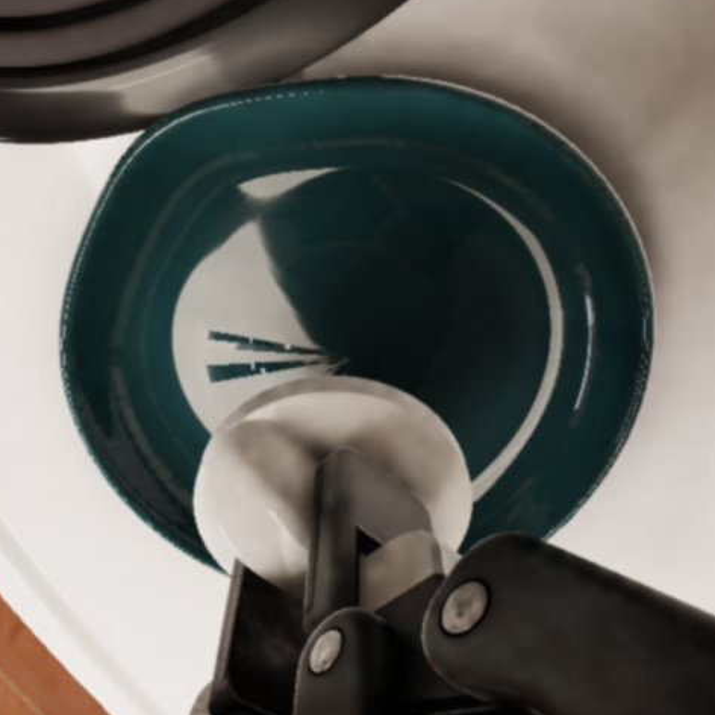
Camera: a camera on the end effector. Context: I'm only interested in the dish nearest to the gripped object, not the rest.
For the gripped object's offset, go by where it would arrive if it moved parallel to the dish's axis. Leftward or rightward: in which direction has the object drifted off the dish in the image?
Leftward
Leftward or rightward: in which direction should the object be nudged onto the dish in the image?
Rightward
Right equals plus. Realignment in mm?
1.8 mm
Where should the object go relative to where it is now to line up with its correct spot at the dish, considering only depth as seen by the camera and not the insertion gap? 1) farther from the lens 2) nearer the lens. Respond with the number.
2
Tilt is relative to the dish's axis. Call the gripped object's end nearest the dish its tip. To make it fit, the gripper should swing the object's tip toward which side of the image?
Right
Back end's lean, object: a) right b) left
a
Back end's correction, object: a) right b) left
b
